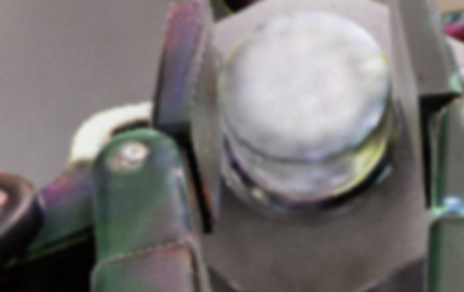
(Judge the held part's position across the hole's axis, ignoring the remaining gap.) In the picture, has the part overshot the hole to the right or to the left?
It has overshot to the right.
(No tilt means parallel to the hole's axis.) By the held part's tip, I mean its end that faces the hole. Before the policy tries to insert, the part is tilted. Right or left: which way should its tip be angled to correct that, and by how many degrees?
Right, 2 degrees
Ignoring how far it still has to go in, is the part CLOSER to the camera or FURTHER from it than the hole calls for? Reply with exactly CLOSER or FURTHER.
CLOSER
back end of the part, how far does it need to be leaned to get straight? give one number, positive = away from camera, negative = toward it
-3°
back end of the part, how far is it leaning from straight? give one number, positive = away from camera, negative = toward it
+3°
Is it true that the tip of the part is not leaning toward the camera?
No
